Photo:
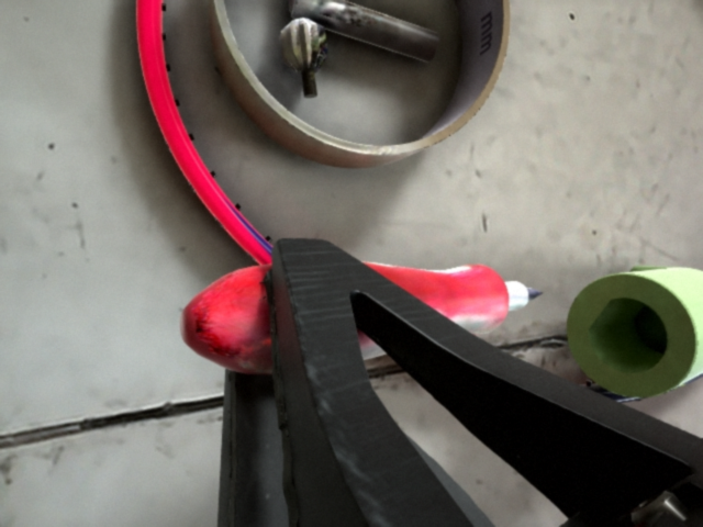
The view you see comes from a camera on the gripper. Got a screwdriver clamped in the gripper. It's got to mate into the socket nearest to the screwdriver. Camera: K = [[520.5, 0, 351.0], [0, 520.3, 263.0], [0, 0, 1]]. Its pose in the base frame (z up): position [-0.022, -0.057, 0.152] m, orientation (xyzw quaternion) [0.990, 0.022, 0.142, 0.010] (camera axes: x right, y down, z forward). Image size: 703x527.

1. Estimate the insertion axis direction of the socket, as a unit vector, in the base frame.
[0.91, 0.06, -0.41]

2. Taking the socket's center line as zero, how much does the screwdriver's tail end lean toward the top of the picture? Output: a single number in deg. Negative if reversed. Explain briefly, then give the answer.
Leading end at (543, 293)
50 mm back along its center line: (433, 303)
If it were straight, that would be at (433, 307)
The difference has a component of 4.5 px toward the top of the picture
At about 4.26 px/mm, that's 4.5 / 4.26 = 1.1 mm
Its tail end leans asin(1.1 / 50) = 1° that way, so its leading end points toward the bottom of the picture
Final answer: 1

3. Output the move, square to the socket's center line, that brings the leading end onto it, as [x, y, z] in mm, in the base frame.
[8.7, -11.1, 17.6]

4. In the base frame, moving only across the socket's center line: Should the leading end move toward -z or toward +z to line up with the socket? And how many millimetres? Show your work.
Move toward the bottom of the picture ≈ 16.5 mm, along [0.17, -0.95, 0.25]
Move away from the viewer ≈ -15.4 mm, along [-0.38, -0.30, -0.88]
z: 16.5 × 0.25 + -15.4 × -0.88 = 17.7 mm
Final answer: +z, 17.7 mm

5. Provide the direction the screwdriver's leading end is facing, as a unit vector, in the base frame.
[0.91, 0.04, -0.41]

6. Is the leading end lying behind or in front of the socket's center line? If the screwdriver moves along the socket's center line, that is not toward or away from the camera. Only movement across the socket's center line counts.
behind

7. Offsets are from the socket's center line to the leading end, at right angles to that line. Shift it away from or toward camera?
Toward

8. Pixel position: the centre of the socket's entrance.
(625, 335)

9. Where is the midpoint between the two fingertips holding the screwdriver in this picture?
(277, 299)

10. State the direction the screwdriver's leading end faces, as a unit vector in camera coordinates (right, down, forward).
[0.76, -0.01, 0.65]

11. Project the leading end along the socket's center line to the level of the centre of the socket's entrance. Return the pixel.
(560, 290)
